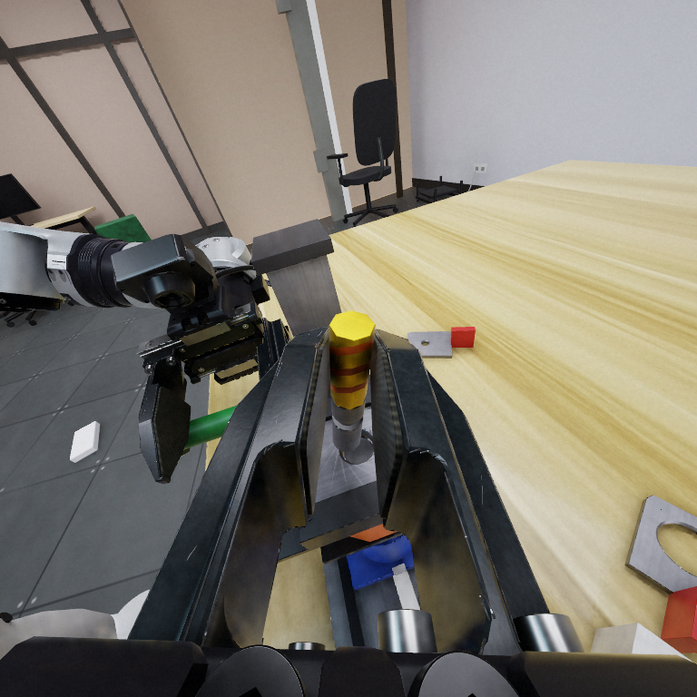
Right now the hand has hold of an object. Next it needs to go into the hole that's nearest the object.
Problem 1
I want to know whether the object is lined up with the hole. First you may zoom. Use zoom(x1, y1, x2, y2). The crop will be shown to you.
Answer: zoom(280, 350, 420, 490)
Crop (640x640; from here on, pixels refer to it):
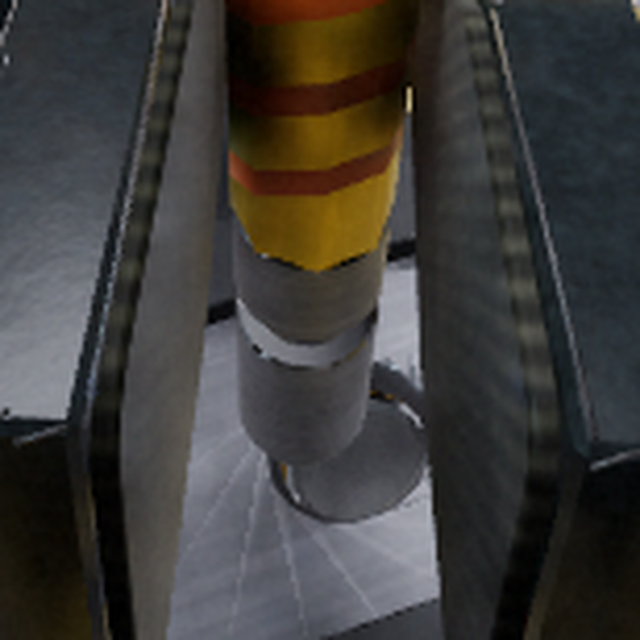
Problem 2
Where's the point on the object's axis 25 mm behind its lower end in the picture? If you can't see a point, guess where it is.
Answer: x=309, y=272
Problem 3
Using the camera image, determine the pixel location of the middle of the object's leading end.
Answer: x=301, y=415
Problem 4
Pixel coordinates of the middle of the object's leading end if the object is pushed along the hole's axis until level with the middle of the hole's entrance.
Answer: x=318, y=458
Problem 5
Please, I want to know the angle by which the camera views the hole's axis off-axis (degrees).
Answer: 30
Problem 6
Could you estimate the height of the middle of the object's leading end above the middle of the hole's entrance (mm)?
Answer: 8.2
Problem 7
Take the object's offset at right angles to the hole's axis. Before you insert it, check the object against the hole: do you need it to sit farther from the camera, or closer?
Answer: Farther
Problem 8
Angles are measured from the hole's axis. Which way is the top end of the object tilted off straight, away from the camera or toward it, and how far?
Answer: Toward the camera, 8 degrees
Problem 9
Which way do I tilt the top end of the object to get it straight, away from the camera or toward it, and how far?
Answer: Away from the camera, 8 degrees
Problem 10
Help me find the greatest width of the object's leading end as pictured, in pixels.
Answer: 116
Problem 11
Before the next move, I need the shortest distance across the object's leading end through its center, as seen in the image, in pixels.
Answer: 109
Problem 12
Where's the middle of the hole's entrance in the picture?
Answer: x=348, y=437
